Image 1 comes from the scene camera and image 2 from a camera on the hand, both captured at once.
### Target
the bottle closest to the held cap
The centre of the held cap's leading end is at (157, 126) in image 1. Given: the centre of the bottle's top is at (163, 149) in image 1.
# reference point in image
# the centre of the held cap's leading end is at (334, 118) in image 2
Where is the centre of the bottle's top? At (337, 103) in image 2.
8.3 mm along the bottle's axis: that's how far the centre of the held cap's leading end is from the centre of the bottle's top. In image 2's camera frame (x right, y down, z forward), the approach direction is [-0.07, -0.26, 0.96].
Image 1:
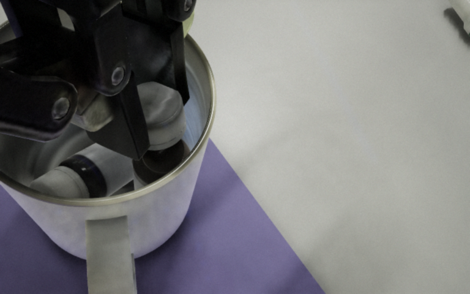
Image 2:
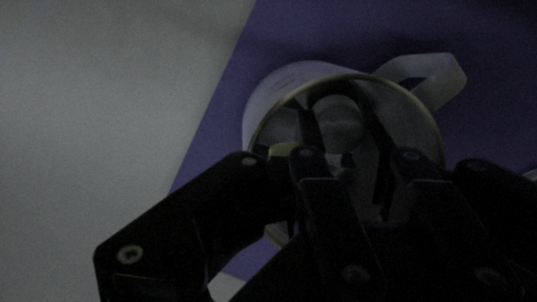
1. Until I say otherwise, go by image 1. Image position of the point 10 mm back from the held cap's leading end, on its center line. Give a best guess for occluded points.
(153, 109)
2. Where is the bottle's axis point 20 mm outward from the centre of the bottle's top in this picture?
(164, 124)
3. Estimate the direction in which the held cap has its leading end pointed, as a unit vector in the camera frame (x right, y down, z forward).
[-0.01, 0.57, 0.82]
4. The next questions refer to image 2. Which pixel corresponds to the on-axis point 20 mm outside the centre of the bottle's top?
(349, 111)
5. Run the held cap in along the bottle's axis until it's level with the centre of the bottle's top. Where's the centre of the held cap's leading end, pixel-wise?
(329, 114)
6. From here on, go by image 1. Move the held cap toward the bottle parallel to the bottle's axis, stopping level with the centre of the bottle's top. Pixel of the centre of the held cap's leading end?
(157, 137)
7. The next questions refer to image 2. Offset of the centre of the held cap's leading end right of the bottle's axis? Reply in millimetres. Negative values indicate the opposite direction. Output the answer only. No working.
-3.2
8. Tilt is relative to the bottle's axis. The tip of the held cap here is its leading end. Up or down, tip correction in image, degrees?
Down 12.8°
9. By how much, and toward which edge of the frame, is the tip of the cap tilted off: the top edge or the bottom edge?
12.8° toward the top edge
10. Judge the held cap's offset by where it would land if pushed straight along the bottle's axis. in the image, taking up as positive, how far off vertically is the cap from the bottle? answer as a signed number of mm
-4.7 mm
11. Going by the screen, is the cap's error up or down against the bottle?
The error is down on the screen.
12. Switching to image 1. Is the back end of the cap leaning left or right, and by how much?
Left, 9.7°
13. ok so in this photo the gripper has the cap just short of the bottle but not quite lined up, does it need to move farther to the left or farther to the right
farther to the right
